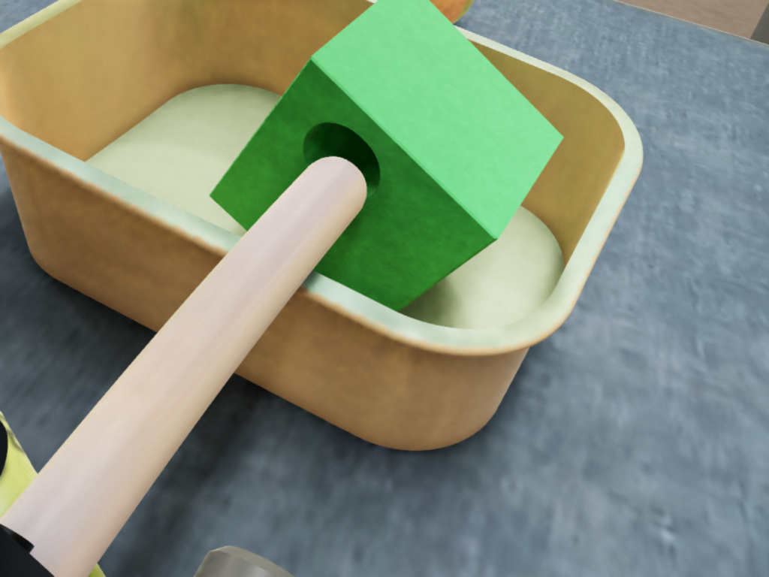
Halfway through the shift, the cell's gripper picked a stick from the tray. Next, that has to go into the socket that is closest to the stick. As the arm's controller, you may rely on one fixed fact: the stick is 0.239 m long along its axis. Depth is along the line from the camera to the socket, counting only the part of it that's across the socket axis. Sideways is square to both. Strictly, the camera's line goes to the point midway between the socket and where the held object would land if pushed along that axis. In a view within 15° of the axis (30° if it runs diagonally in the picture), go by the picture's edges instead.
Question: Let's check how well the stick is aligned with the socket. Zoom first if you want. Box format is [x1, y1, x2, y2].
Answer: [180, 70, 470, 360]
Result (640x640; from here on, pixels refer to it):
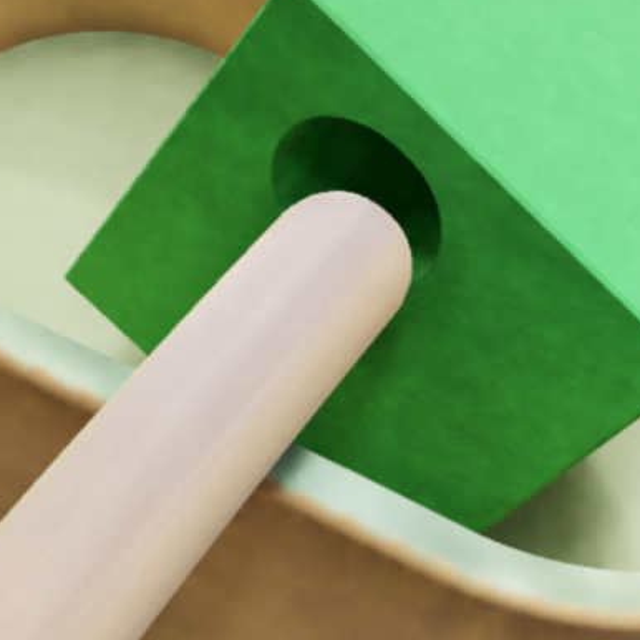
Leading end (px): (359, 239)
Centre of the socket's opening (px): (355, 203)
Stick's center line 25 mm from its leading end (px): (248, 377)
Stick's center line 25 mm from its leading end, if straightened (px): (231, 377)
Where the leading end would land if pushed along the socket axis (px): (386, 210)
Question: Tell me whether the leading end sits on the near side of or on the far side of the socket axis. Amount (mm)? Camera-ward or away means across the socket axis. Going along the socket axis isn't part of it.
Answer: 2.6 mm to the near side
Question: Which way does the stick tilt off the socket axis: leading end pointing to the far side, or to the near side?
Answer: Far side
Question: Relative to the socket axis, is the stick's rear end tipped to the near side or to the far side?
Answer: Near side
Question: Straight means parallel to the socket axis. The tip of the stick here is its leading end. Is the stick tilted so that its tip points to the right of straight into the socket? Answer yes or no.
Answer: no
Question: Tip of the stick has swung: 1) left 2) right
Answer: 1
